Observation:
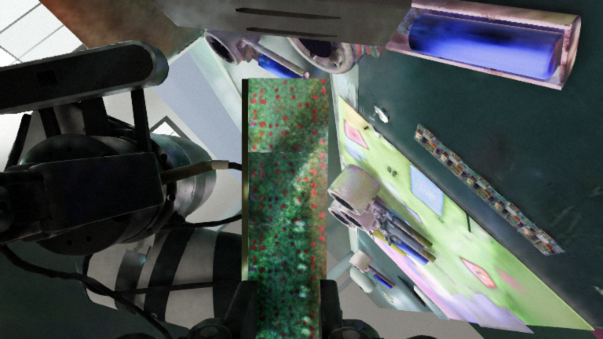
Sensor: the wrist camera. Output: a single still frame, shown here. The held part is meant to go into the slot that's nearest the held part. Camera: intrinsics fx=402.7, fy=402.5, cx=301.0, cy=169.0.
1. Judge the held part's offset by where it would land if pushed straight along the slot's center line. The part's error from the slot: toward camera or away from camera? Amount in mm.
Away from camera, 3.0 mm.
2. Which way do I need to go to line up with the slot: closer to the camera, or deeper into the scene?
Closer to the camera.
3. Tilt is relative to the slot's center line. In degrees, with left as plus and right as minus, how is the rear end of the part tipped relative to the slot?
-5.7°
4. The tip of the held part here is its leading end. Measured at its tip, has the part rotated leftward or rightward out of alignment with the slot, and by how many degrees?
Leftward, 5.7°
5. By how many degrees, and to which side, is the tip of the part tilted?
5.7° to the left
